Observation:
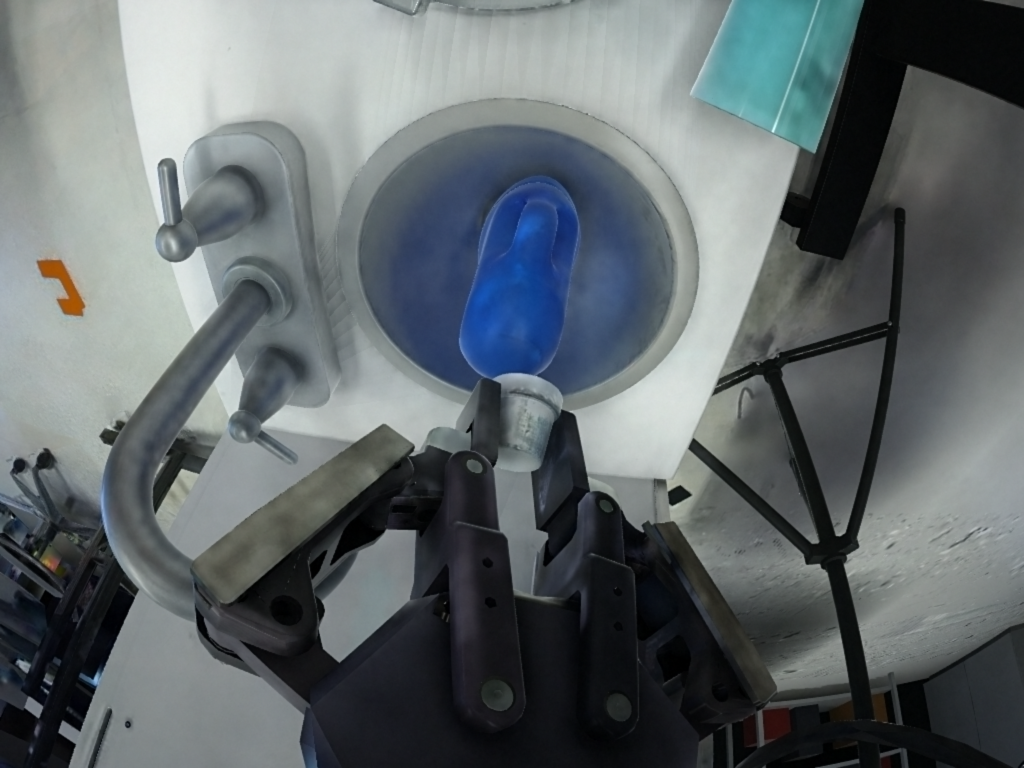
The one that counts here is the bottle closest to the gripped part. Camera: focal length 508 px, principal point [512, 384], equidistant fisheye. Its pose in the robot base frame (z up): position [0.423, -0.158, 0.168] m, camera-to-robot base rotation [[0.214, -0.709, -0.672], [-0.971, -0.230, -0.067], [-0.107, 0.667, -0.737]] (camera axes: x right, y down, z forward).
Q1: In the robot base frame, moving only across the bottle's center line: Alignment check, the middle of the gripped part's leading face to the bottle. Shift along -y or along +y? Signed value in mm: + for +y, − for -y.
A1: +8.0

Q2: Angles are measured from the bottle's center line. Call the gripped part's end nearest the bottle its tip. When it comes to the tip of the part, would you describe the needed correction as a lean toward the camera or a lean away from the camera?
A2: Away

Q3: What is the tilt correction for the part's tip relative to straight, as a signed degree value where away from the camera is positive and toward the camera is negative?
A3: +15.7°

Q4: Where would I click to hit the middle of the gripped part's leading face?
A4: [525, 394]

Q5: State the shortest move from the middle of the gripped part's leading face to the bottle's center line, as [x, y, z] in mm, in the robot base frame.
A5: [-1.6, 8.0, 0.0]

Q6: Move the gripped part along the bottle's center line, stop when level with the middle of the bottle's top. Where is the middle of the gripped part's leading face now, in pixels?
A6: [529, 356]

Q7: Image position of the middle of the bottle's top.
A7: [507, 355]

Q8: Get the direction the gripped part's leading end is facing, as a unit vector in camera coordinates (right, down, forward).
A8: [0.19, -0.83, 0.53]

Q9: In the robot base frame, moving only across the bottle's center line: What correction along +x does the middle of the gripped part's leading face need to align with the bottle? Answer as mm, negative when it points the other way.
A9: -1.6

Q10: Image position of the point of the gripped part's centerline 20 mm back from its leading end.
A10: [514, 447]

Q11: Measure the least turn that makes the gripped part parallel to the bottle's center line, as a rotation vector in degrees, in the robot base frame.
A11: [1, 16, 0]
